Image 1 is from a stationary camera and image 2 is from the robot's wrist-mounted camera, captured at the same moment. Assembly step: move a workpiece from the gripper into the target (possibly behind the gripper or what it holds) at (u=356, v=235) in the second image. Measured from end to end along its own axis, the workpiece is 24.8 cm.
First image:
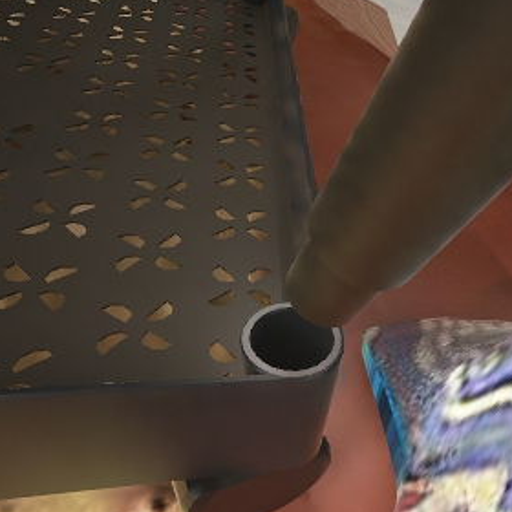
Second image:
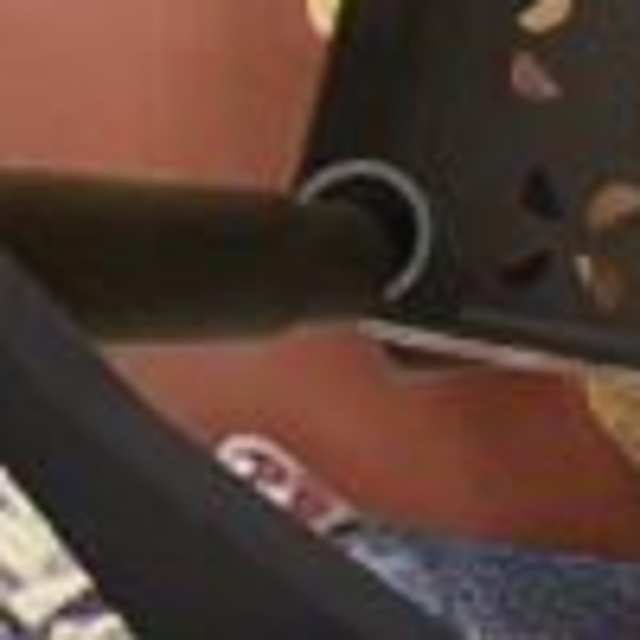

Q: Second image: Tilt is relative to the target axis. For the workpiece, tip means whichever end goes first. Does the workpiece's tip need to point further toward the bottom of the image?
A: Yes
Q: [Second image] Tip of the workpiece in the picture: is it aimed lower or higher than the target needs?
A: higher
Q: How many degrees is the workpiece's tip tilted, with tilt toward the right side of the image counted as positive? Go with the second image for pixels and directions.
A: 21°
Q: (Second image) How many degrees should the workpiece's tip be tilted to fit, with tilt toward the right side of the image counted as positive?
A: -21°
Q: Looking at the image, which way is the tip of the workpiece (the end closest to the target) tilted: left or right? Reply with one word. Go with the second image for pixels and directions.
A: right
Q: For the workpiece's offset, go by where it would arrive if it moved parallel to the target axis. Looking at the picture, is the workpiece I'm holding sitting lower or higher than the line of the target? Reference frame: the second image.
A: lower
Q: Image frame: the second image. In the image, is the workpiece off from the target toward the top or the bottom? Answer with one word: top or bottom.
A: bottom
